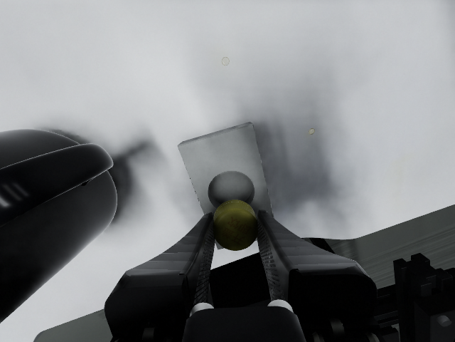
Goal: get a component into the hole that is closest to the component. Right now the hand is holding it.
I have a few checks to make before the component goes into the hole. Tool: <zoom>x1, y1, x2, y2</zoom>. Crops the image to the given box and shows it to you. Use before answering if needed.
<zoom>160, 130, 300, 270</zoom>
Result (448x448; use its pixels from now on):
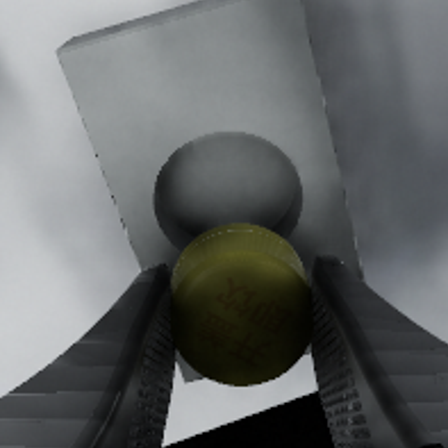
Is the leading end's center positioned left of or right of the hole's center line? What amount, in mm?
right, 0.7 mm
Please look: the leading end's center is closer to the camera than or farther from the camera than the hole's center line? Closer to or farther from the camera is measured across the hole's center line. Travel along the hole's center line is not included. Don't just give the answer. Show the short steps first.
Leading end at (238, 286), hole at (228, 201)
Gap along the axis ≈ 5.2 mm
Pushed straight in, it lands at (237, 273)
Its miss has a component of 72.2 px farther from the camera
Scale that way ≈ 3.71 px/mm
Offset = 72.2 / 3.71 = 19.5 mm
Final answer: farther
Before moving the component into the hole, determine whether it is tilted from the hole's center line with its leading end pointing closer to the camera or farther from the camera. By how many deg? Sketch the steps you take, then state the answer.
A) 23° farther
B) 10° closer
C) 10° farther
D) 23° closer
If it were straight, the component would be seen about 36° from end-on
It's seen about 26° from end-on
Its rear end leans 36 - 26 = 10° closer to the camera, so its leading end points farther from the camera
Final answer: C
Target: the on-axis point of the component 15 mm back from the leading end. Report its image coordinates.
(242, 319)
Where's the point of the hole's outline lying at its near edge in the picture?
(222, 131)
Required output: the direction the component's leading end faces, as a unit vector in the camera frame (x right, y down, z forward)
[-0.01, -0.18, 0.98]
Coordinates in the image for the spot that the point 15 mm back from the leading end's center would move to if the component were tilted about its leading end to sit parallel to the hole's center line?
(242, 330)
